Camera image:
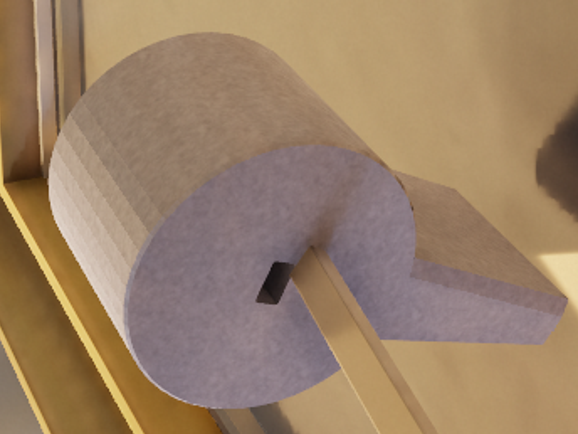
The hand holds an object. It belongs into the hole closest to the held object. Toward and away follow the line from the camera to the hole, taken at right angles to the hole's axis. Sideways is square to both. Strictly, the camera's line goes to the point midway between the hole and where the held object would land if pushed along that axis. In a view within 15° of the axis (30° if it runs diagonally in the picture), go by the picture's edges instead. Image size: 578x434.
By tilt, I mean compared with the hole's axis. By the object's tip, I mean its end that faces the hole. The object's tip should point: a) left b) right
a
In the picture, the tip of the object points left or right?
right
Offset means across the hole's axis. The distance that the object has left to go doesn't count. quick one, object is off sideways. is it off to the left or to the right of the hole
to the right
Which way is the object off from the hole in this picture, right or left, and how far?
Right, 5 mm
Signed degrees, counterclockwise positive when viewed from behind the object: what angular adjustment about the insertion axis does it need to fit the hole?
+9.6
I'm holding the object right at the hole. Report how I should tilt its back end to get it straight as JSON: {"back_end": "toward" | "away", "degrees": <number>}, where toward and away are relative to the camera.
{"back_end": "away", "degrees": 6.4}
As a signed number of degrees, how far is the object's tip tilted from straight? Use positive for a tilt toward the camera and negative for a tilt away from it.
-6.4°
